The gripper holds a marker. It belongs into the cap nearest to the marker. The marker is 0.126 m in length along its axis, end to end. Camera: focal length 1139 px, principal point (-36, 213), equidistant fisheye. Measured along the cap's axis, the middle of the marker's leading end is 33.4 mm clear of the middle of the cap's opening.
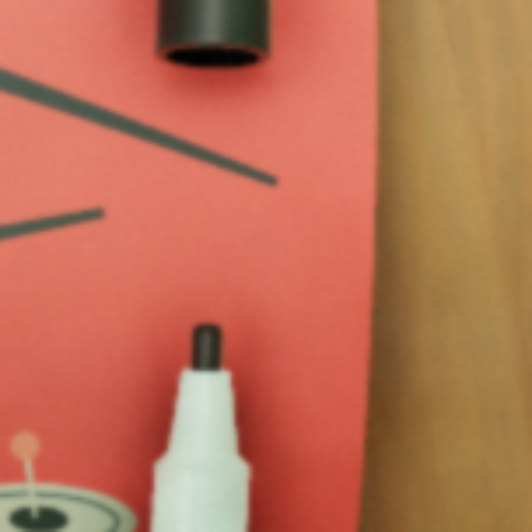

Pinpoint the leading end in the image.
(207, 323)

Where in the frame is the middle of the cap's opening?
(213, 57)

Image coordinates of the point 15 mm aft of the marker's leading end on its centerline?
(203, 442)

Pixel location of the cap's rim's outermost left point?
(164, 56)

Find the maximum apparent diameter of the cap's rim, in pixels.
96

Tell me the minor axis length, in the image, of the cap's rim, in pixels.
21

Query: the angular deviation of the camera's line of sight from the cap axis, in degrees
77.5

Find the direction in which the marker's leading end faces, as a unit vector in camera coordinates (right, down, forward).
[0.04, -1.00, 0.08]

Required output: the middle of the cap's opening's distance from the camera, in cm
14.5 cm

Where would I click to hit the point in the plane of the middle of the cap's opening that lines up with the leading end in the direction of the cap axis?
(216, 61)

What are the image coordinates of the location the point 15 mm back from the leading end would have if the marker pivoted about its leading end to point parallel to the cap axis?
(200, 441)
